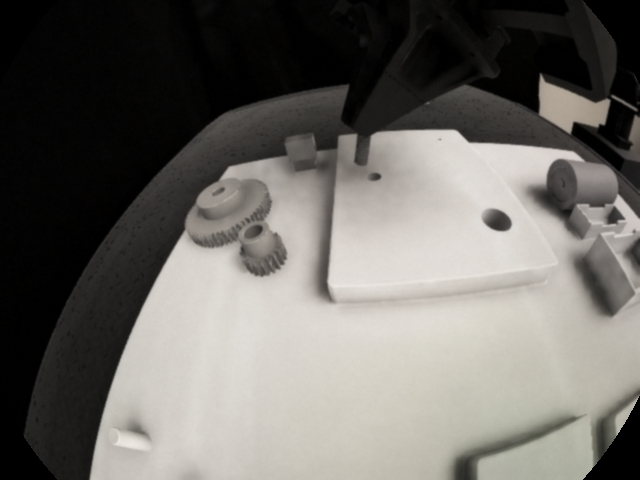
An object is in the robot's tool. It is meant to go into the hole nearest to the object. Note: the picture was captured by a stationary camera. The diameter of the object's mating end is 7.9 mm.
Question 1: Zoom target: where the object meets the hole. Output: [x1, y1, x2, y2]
[310, 120, 410, 220]
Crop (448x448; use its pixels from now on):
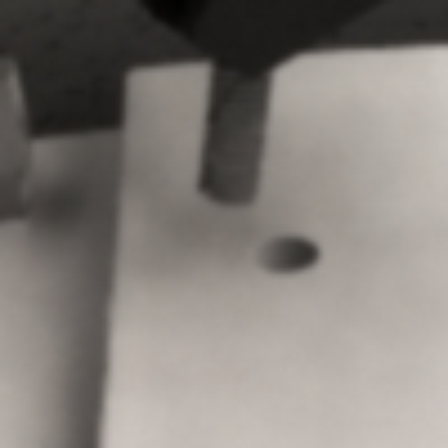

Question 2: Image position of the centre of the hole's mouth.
x=284, y=253

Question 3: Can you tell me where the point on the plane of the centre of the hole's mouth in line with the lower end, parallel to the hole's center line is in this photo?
x=231, y=242

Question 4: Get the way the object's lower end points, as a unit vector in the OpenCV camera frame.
[-0.04, 0.76, 0.64]

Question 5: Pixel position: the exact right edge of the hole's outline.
x=318, y=251

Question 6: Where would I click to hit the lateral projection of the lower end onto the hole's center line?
x=281, y=204

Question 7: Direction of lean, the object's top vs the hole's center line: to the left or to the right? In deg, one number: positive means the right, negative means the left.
12

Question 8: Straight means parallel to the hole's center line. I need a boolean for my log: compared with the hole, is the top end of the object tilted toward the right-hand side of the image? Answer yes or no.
yes

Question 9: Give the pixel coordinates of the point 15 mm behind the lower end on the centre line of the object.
x=240, y=86

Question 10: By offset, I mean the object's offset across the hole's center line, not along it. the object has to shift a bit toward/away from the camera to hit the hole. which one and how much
toward, 3.7 mm

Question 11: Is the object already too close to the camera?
No

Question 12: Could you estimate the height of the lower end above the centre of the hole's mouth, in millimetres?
7.4 mm

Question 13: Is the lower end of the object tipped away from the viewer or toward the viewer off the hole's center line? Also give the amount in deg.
toward, 6 degrees

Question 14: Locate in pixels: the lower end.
x=226, y=194
